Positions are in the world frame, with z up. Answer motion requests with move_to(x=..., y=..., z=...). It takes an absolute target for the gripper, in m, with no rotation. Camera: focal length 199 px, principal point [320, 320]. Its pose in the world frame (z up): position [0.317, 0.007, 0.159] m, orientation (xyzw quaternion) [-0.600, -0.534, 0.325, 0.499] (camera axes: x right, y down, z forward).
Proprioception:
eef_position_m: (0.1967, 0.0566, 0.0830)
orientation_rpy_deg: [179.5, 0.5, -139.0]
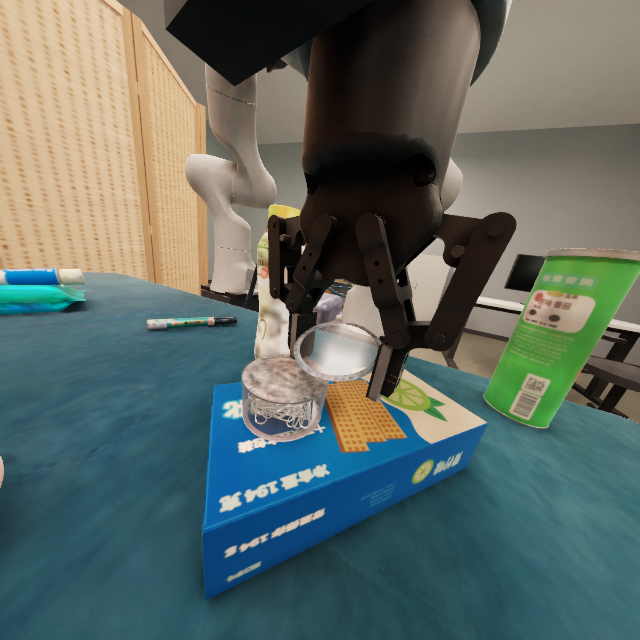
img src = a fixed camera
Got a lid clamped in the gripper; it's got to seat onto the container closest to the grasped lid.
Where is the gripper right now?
(0.1967, 0.0566, 0.0830)

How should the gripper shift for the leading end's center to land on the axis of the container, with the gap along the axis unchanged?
move_to(x=0.1981, y=0.0226, z=0.0830)
